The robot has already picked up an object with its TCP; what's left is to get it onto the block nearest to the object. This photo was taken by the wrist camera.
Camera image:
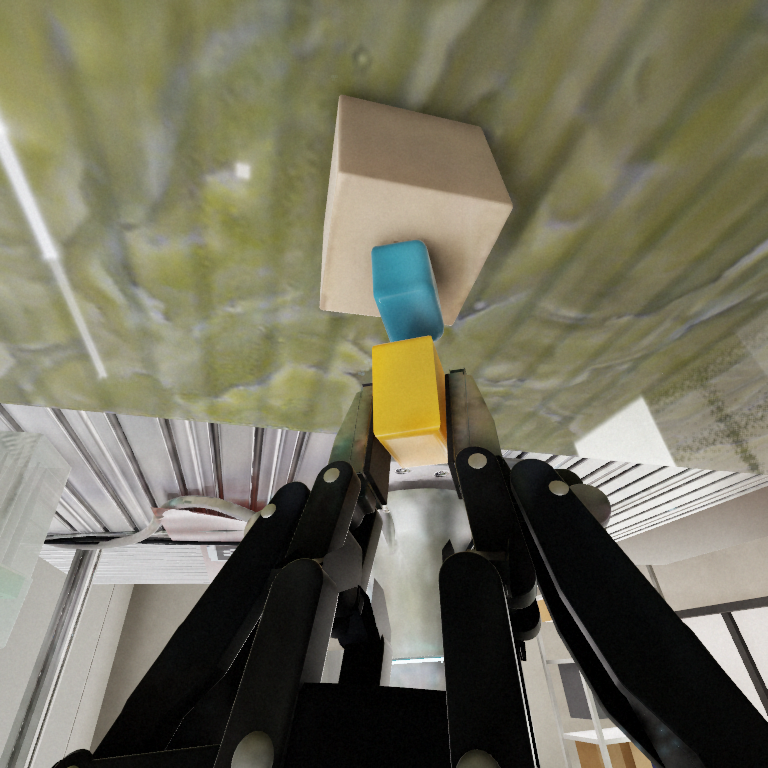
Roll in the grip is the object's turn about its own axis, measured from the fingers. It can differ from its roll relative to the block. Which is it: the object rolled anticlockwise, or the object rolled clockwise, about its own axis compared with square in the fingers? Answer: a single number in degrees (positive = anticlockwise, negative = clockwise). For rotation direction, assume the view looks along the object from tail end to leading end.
0

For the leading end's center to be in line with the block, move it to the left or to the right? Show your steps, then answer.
Leading end at (411, 363), block at (412, 324)
Gap along the axis ≈ 13.1 mm
Pushed straight on, it lands at (408, 335)
Its miss has a component of 5.3 px to the left
Scale that way ≈ 2.83 px/mm
Offset = 5.3 / 2.83 = 1.9 mm
So: Right

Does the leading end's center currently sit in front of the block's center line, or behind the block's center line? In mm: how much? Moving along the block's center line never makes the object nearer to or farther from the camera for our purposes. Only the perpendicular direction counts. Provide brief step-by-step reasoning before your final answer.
Leading end at (411, 363), block at (412, 324)
Gap along the axis ≈ 13.1 mm
Pushed straight on, it lands at (408, 335)
Its miss has a component of 9.6 px away from the viewer
Scale that way ≈ 1.91 px/mm
Offset = 9.6 / 1.91 = 5.0 mm
So: Behind, 5.0 mm

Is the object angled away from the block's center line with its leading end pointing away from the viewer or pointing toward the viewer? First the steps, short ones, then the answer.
If it were straight, the object would be seen about 53° from end-on
It's seen about 60° from end-on
Its tail end leans 60 - 53 = 7° away from the viewer, so its leading end points toward the viewer
So: Toward

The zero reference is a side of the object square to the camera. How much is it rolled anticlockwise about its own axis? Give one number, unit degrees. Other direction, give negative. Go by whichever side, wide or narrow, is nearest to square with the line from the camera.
11

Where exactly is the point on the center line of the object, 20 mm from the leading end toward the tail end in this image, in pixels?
(415, 418)

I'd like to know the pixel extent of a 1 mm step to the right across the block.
2.9

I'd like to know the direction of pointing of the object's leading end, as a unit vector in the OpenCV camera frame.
[-0.03, -0.89, 0.46]

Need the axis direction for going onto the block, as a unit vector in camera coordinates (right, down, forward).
[-0.05, -0.82, 0.57]

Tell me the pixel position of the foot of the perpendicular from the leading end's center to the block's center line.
(416, 353)
